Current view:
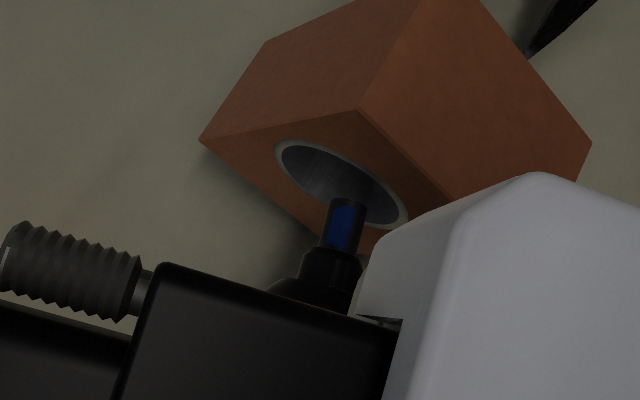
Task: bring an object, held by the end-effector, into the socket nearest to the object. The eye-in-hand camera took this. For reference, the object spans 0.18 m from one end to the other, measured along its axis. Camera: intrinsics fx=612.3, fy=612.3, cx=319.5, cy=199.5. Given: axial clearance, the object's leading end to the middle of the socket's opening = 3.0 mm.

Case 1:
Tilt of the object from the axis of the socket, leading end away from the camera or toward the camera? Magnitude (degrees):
Toward, 1°
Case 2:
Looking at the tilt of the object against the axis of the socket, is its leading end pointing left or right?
Left
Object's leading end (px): (349, 204)
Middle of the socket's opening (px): (338, 187)
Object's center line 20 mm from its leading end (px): (330, 275)
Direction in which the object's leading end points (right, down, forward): [0.26, -0.92, 0.28]
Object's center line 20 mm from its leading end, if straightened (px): (313, 267)
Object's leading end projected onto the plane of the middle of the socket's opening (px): (354, 195)
